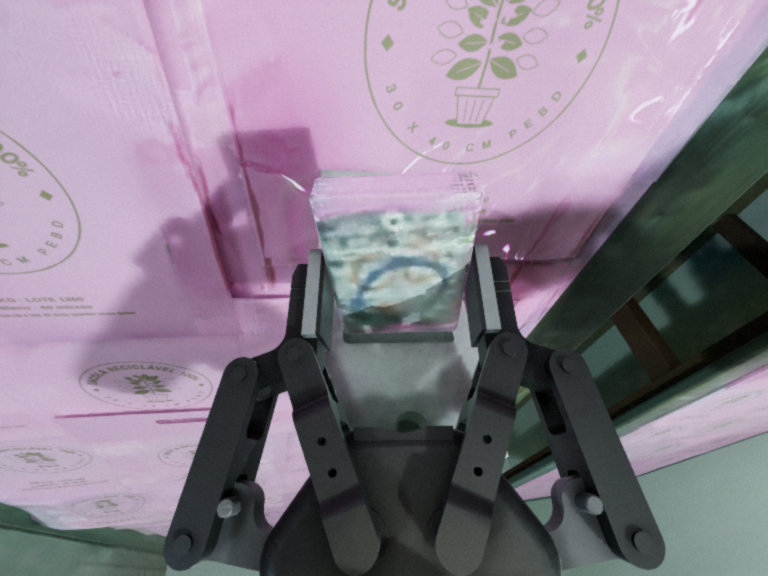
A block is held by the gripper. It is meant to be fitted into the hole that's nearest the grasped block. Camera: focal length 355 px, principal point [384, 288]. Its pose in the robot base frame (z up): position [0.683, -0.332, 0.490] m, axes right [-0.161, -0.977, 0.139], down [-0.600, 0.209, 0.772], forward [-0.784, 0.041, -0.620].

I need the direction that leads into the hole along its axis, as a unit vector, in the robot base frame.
[-0.96, 0.29, 0.00]
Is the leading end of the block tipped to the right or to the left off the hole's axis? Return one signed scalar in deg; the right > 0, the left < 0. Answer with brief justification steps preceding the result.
Leading end at [399, 322]
50 mm back along its center line: [397, 251]
If it were straight, that would be at [420, 251]
The difference has a component of 21.9 px to the left
At about 2.53 px/mm, that's 21.9 / 2.53 = 8.7 mm
Its tail end leans asin(8.7 / 50) = 10° that way, so its leading end points to the right
Answer: +10
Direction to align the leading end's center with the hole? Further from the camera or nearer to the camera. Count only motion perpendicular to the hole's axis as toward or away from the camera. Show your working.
Leading end at [399, 322], hole at [398, 330]
Gap along the axis ≈ 4.7 mm
Pushed straight in, it lands at [398, 327]
Its miss has a component of 2.3 px further from the camera
Scale that way ≈ 1.62 px/mm
Offset = 2.3 / 1.62 = 1.4 mm
Answer: nearer
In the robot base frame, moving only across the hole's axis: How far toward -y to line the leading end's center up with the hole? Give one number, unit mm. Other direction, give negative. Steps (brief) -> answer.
Move to the right ≈ 0.6 mm, along [-0.27, -0.88, 0.39]
Move further from the camera ≈ -1.4 mm, along [-0.11, -0.38, -0.92]
y: 0.6 × -0.88 + -1.4 × -0.38 = 0.0 mm
Answer: 0.0
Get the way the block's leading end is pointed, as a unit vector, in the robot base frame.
[-0.99, 0.11, 0.03]
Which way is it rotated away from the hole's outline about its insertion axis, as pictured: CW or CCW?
CW
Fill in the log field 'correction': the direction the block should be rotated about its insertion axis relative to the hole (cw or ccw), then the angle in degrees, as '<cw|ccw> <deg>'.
ccw 5
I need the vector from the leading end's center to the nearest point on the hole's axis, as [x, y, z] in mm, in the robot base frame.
[0.0, 0.0, 1.5]
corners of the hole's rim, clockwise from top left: [342, 318], [449, 318], [455, 342], [343, 343]
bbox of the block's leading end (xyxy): [344, 310, 457, 335]
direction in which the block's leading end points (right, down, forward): [0.05, 0.64, 0.77]
